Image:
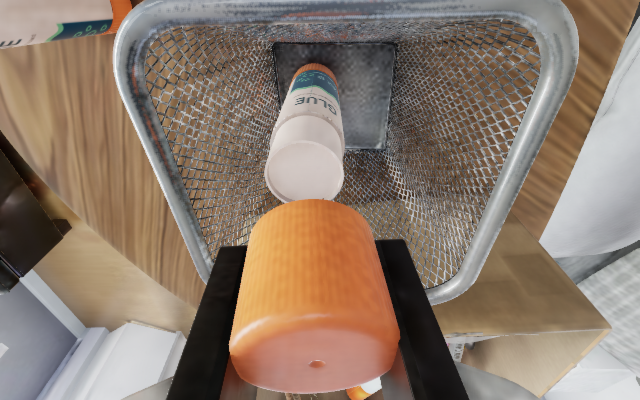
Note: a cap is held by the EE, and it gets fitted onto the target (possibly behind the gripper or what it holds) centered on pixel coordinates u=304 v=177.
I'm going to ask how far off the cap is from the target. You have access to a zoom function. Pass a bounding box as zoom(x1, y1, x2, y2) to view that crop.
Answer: zoom(160, 10, 520, 370)
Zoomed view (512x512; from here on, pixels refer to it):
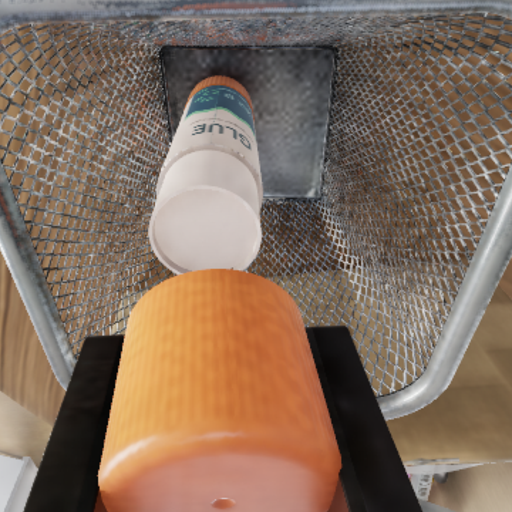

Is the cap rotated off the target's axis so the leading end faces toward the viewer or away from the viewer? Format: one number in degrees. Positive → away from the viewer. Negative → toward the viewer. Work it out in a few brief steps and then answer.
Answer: Leading end at (215, 336)
20 mm back along its center line: (221, 463)
If it were straight, that would be at (209, 462)
The difference has a component of 0.8 px away from the viewer
At about 4.24 px/mm, that's 0.8 / 4.24 = 0.2 mm
Its back end leans asin(0.2 / 20) = 1° that way, so its leading end points toward the viewer
=> -1

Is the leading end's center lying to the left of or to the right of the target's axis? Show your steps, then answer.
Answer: Leading end at (215, 336), target at (204, 237)
Gap along the axis ≈ 26.6 mm
Pushed straight on, it lands at (220, 245)
Its miss has a component of 16.0 px to the right
Scale that way ≈ 4.68 px/mm
Offset = 16.0 / 4.68 = 3.4 mm
=> right

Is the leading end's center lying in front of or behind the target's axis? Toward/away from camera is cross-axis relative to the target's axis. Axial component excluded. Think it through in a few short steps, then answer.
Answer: Leading end at (215, 336), target at (204, 237)
Gap along the axis ≈ 26.6 mm
Pushed straight on, it lands at (220, 245)
Its miss has a component of 6.3 px away from the viewer
Scale that way ≈ 3.95 px/mm
Offset = 6.3 / 3.95 = 1.6 mm
=> behind

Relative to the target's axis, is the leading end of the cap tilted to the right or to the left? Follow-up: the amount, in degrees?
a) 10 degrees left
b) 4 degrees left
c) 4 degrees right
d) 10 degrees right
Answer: b

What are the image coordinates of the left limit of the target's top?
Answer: (147, 232)

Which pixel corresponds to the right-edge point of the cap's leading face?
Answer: (300, 338)

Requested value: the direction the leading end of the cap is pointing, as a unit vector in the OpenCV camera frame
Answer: [-0.06, -0.61, 0.79]
